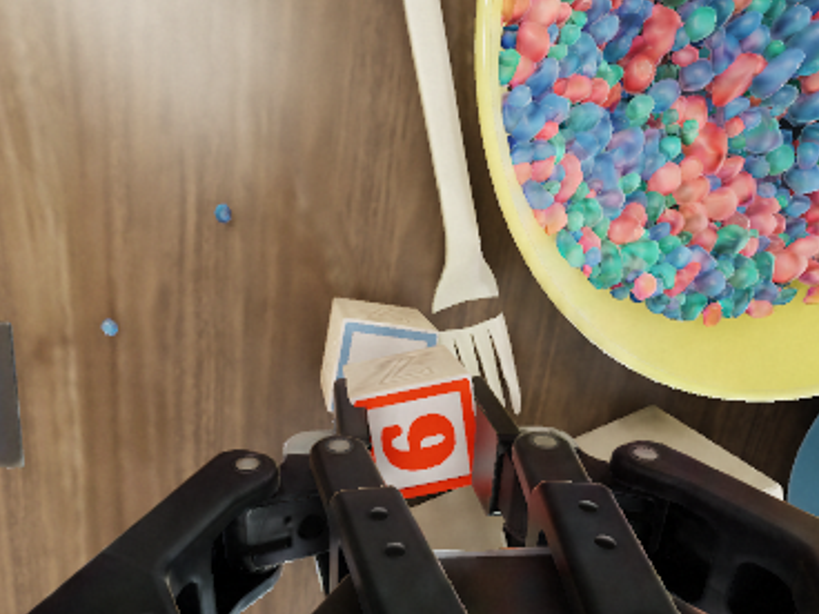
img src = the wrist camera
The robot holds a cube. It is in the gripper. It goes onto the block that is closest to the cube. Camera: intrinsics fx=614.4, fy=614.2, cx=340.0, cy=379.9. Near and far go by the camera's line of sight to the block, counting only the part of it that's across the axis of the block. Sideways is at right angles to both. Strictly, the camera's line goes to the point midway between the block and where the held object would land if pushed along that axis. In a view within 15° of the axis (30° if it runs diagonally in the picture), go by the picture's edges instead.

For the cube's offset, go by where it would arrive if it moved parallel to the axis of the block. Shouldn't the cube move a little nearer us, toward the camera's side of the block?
Yes

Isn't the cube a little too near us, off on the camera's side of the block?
No

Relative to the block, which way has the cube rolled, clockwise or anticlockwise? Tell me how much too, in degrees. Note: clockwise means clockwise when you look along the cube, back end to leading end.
Anticlockwise, 20 deg

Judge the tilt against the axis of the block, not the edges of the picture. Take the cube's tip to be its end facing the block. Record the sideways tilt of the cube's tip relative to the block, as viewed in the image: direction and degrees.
Right, 2°

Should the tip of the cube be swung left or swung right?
It should be swung left.

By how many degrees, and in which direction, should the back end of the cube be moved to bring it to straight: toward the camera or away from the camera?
4°, away from the camera

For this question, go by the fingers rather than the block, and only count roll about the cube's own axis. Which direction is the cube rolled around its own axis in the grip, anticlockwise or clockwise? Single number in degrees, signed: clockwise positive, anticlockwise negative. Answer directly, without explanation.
-11

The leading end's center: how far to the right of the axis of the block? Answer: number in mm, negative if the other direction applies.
+0.3
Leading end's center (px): (401, 402)
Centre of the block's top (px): (383, 373)
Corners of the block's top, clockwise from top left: (345, 321), (439, 334), (419, 422), (329, 412)
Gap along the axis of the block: 7.7 mm
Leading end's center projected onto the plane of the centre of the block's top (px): (396, 393)
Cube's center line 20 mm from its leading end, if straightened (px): (417, 430)
